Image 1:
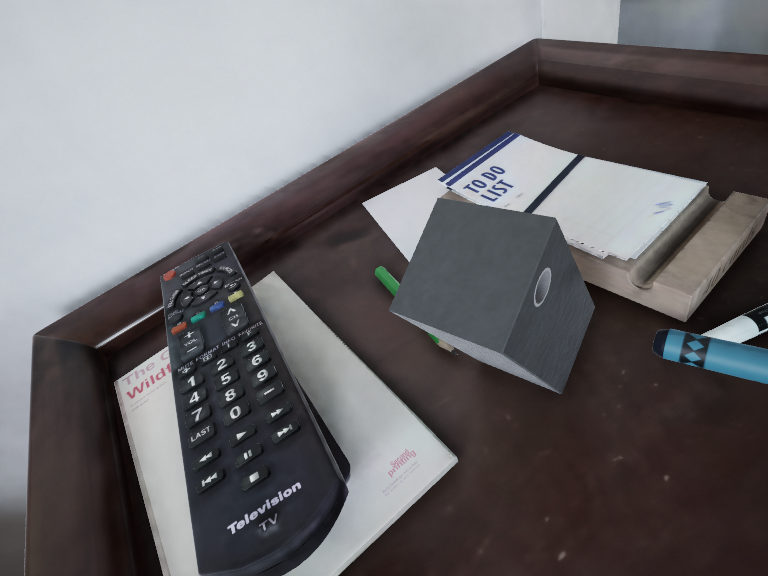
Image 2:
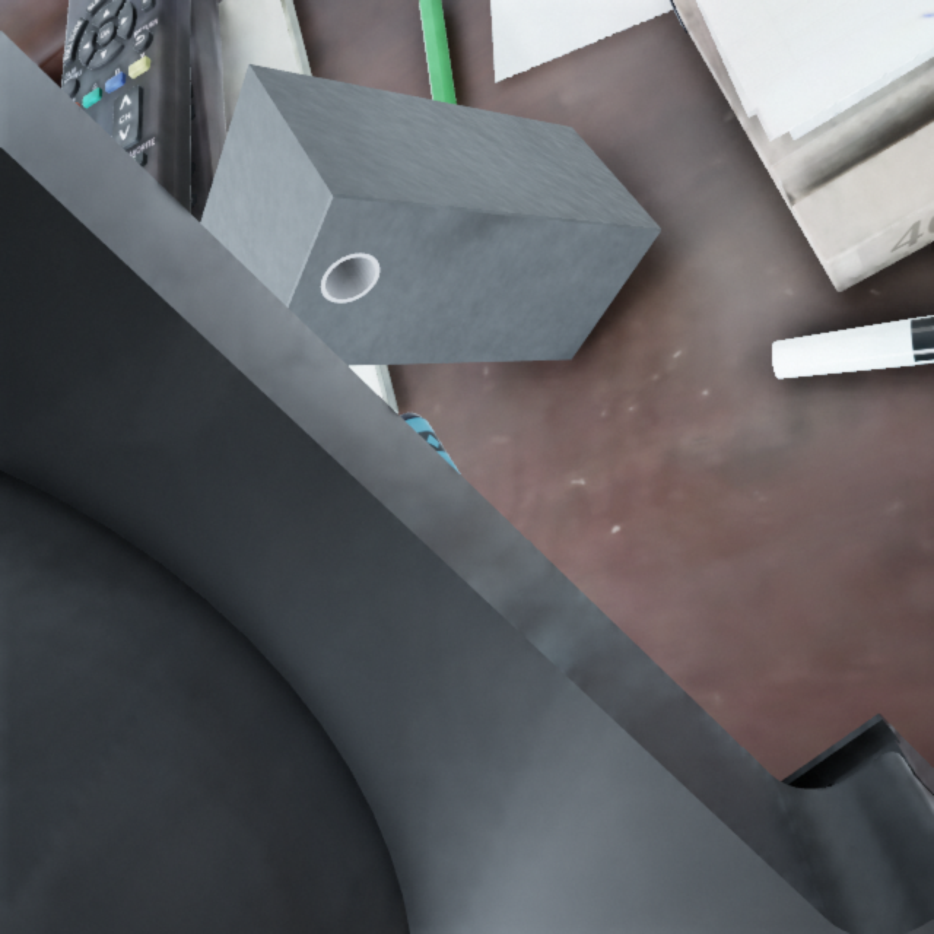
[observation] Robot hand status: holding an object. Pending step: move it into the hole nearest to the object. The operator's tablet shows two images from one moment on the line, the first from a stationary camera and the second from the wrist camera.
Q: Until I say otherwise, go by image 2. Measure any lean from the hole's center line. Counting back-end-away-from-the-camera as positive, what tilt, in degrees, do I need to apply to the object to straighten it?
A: 4.5 degrees
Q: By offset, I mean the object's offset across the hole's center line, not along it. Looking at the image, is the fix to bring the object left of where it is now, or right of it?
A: The fix is to bring it right.
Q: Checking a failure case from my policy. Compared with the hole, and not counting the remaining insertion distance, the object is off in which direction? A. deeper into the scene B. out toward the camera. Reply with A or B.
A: A
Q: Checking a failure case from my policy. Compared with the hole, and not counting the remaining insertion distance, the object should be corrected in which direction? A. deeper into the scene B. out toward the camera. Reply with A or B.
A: B
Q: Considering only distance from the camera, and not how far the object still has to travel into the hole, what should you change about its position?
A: Move it closer to the camera
